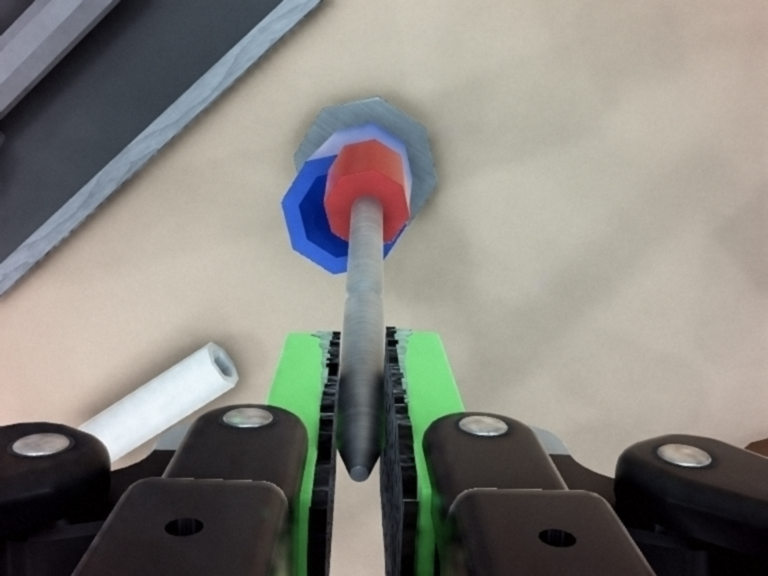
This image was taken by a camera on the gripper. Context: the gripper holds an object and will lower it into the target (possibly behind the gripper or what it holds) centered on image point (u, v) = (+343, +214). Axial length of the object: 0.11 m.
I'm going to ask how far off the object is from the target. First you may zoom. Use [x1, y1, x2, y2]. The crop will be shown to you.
[220, 50, 480, 310]
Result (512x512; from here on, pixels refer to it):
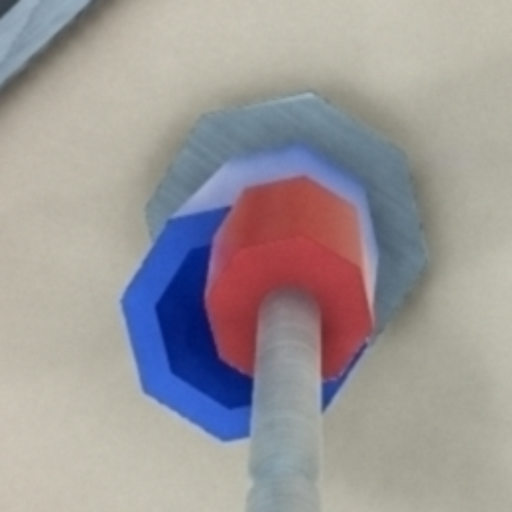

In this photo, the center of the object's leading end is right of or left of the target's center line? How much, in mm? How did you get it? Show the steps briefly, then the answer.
Leading end at (291, 248), target at (243, 323)
Gap along the axis ≈ 5.0 mm
Pushed straight in, it lands at (294, 242)
Its miss has a component of 50.9 px right
Scale that way ≈ 7.83 px/mm
Offset = 50.9 / 7.83 = 6.5 mm
Answer: right, 6.5 mm

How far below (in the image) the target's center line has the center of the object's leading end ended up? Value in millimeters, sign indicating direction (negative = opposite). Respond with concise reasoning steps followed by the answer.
Leading end at (291, 248), target at (243, 323)
Gap along the axis ≈ 5.0 mm
Pushed straight in, it lands at (294, 242)
Its miss has a component of 80.7 px up in the image
Scale that way ≈ 7.78 px/mm
Offset = 80.7 / 7.78 = 10.4 mm
Answer: -10.4

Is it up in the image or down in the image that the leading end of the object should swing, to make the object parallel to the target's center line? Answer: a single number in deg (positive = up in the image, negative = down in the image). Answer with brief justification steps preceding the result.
Leading end at (291, 248)
50 mm back along its center line: (286, 431)
If it were straight, that would be at (256, 327)
The difference has a component of 106.4 px down in the image
At about 10.09 px/mm, that's 106.4 / 10.09 = 10.5 mm
Its rear end leans asin(10.5 / 50) = 12° that way, so its leading end points up in the image
Answer: -12

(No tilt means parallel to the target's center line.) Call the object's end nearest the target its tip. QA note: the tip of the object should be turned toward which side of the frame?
Right
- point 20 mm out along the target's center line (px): (227, 356)
